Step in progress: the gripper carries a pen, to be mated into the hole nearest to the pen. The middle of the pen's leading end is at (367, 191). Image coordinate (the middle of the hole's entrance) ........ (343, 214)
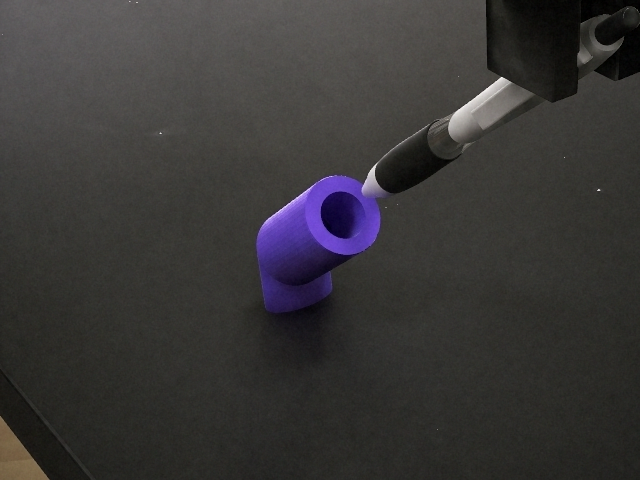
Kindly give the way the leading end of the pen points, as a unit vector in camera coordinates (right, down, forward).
[-0.33, 0.21, 0.92]
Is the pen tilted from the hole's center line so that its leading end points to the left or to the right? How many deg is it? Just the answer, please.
3 degrees right
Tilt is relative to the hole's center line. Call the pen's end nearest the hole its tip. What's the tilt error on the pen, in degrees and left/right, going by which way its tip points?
3° right
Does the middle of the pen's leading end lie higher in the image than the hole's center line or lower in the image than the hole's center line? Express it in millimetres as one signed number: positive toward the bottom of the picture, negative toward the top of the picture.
-6.7
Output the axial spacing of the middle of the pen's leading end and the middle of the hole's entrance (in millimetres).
3.5
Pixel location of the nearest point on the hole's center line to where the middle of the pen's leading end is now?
(348, 211)
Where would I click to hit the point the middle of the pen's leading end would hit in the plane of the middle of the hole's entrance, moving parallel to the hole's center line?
(362, 194)
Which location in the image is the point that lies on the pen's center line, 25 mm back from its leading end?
(401, 168)
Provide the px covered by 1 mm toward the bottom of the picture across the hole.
3.4
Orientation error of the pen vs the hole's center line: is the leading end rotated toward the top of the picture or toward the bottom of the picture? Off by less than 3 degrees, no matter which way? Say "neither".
neither
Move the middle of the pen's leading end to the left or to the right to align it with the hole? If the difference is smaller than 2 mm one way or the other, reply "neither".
left
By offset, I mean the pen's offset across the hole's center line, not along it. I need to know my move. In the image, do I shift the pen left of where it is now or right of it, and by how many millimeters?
Left of it, 6.1 mm
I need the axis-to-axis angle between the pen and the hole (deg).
3
